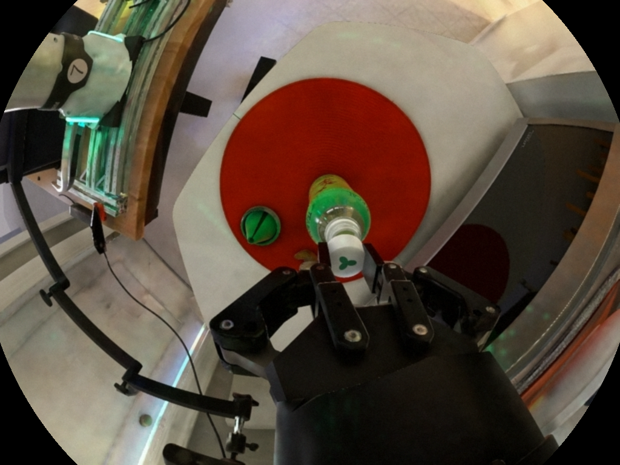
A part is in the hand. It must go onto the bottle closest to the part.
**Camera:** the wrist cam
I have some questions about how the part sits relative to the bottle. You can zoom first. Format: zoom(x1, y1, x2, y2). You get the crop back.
zoom(300, 180, 400, 280)
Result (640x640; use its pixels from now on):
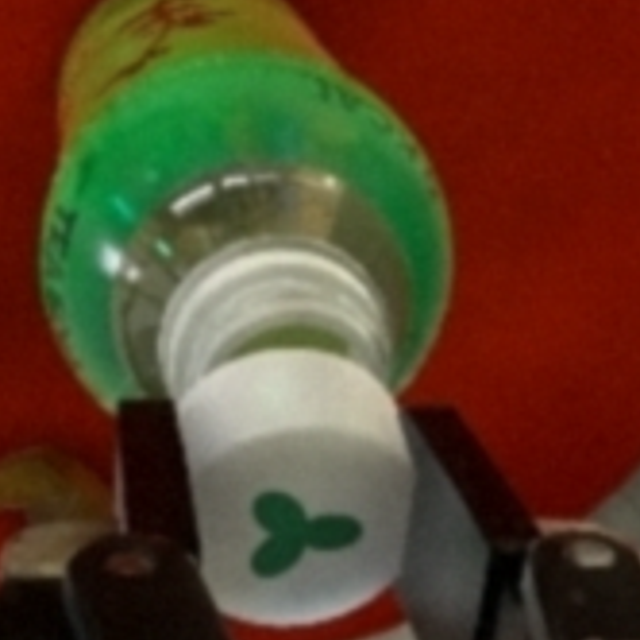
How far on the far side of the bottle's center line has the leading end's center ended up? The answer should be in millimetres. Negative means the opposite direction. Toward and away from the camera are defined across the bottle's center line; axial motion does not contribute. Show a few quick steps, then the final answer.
Leading end at x=280, y=449, bottle at x=293, y=403
Gap along the axis ≈ 7.8 mm
Pushed straight on, it lands at x=273, y=423
Its miss has a component of 13.4 px away from the camera
Scale that way ≈ 7.1 px/mm
Offset = 13.4 / 7.1 = 1.9 mm
Answer: 1.9
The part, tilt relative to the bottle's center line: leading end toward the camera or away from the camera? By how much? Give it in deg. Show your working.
If it were straight, the part would be seen about 26° from end-on
It's seen about 37° from end-on
Its back end leans 37 - 26 = 11° away from the camera, so its leading end points toward the camera
Answer: 11° toward
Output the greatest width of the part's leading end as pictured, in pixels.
245
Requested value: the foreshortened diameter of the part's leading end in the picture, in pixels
196
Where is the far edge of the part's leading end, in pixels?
x=308, y=539
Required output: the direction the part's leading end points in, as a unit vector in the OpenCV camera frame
[-0.01, -0.53, 0.85]
